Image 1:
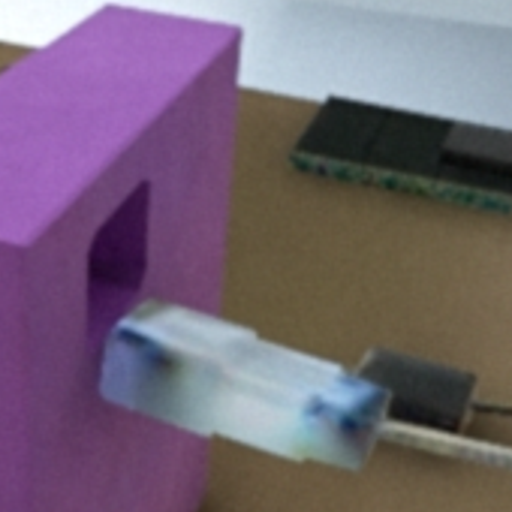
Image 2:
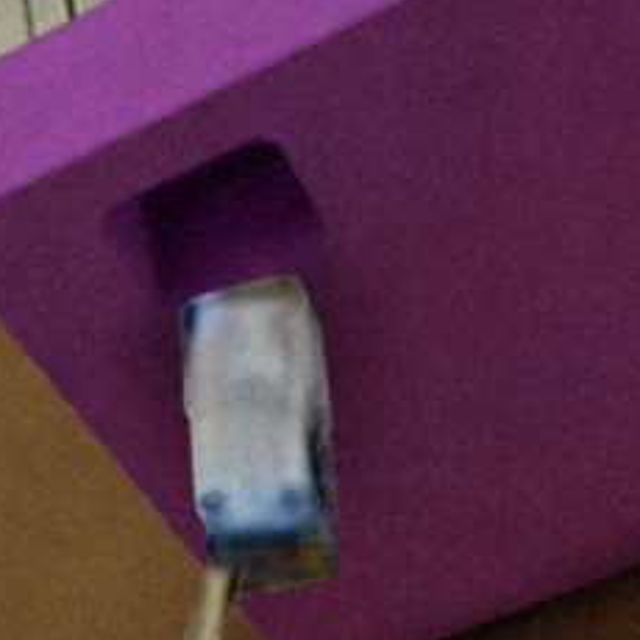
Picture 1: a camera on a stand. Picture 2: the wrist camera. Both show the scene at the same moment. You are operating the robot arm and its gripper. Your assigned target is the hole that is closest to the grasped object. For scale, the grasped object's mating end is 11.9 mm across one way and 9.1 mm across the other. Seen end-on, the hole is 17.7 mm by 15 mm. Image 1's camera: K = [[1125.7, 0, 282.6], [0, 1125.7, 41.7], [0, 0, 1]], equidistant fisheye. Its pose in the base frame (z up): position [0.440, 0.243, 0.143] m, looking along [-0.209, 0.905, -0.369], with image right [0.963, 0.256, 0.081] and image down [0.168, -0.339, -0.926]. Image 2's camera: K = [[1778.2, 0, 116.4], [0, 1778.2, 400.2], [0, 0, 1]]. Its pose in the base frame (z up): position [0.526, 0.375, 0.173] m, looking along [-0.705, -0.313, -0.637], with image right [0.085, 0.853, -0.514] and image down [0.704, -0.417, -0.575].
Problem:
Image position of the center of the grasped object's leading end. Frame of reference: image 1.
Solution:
[123, 345]
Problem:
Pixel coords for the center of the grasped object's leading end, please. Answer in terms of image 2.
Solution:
[249, 312]
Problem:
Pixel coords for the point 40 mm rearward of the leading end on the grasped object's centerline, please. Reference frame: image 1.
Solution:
[476, 451]
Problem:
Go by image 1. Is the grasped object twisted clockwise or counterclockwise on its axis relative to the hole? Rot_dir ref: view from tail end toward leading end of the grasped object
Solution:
Clockwise
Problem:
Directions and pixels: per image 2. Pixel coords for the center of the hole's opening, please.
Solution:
[215, 230]
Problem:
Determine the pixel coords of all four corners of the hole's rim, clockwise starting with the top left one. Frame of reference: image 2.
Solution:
[90, 216], [269, 130], [337, 243], [166, 321]
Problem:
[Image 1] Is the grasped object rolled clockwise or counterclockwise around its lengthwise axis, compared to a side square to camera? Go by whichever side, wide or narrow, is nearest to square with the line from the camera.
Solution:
Counterclockwise
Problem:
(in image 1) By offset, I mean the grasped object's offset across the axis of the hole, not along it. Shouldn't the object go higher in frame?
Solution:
Yes
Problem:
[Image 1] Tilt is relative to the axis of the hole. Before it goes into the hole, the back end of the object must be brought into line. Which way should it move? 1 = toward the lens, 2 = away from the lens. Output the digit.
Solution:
2
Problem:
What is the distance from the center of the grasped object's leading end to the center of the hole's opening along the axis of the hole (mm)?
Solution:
1.3 mm
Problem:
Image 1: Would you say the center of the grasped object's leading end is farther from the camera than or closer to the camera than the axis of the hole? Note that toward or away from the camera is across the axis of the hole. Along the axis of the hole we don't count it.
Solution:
Farther
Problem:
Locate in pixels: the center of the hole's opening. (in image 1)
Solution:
[119, 264]
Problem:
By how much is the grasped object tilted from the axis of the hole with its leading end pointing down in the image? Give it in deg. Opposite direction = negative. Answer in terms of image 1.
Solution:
-4
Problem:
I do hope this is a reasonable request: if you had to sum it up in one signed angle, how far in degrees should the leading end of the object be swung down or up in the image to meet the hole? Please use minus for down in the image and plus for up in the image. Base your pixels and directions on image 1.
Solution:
-4°
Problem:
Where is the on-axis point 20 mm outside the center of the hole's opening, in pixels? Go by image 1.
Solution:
[298, 304]
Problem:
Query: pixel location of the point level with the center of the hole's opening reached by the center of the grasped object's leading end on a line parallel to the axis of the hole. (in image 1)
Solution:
[112, 342]
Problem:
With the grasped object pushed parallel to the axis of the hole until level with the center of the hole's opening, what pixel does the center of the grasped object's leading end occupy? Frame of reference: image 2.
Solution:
[247, 302]
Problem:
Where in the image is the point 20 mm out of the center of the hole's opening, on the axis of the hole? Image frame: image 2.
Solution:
[246, 384]
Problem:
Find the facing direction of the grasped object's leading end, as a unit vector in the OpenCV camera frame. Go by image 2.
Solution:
[-0.04, -0.75, 0.66]
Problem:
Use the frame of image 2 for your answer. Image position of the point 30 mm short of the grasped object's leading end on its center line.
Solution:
[283, 572]
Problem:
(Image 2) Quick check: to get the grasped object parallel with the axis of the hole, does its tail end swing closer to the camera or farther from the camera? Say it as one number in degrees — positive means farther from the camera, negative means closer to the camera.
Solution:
-3
